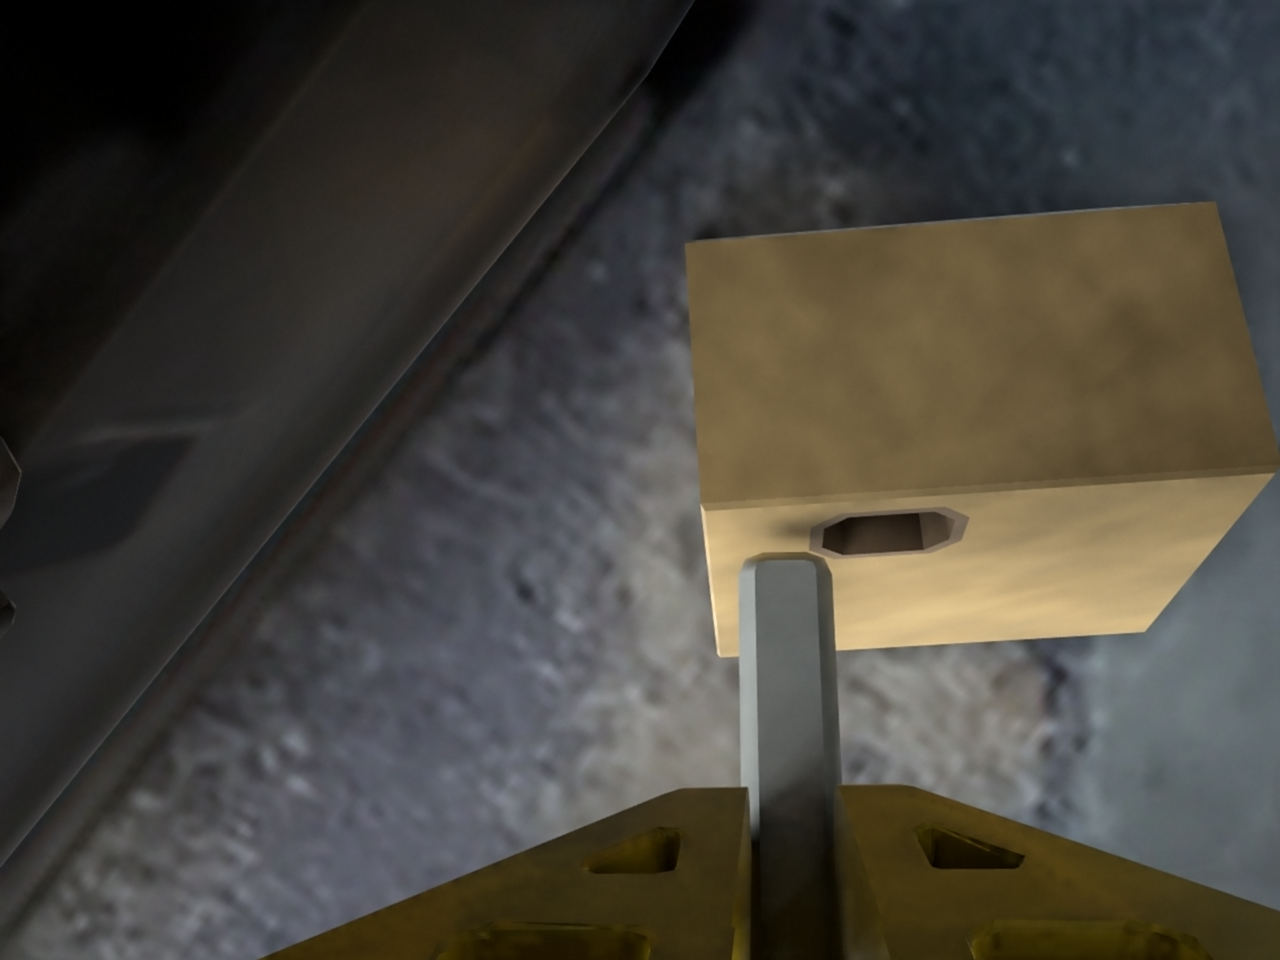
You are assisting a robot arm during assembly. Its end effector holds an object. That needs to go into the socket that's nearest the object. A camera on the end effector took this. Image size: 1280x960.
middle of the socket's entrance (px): (887, 534)
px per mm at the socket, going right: 12.6
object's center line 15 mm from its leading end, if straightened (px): (800, 748)
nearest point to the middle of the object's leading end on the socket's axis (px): (890, 562)
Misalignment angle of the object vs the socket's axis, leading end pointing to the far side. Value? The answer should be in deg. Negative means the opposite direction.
4
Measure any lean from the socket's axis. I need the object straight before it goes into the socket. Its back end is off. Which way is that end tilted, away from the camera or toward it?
Toward the camera.
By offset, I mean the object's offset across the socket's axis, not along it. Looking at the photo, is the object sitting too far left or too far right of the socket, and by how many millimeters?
Too far left, 8 mm
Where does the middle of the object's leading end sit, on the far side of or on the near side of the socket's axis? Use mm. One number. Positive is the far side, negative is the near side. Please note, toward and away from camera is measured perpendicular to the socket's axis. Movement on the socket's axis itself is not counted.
-3
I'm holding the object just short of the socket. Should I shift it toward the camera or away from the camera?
I should shift it away from the camera.
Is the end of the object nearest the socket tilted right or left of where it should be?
right
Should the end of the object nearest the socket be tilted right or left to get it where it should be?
left
